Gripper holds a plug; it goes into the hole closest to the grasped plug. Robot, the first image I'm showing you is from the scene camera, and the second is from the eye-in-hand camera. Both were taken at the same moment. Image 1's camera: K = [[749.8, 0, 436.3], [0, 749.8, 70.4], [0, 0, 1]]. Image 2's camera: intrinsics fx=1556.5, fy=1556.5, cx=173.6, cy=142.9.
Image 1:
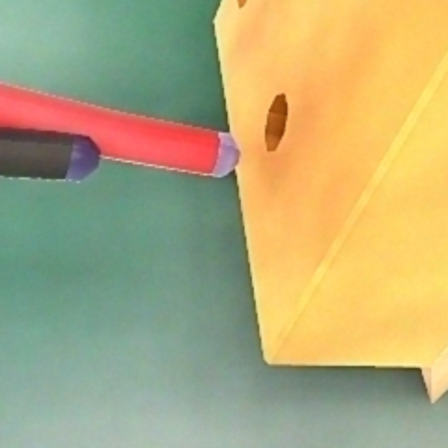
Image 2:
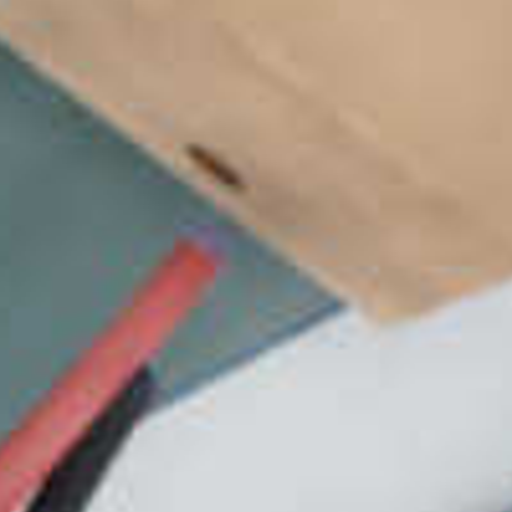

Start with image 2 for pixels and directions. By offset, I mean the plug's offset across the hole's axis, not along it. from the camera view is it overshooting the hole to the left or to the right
to the right
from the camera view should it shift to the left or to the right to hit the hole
to the left
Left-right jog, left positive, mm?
3.8 mm
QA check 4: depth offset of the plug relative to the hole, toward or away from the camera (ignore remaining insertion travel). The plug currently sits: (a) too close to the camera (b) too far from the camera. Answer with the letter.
b
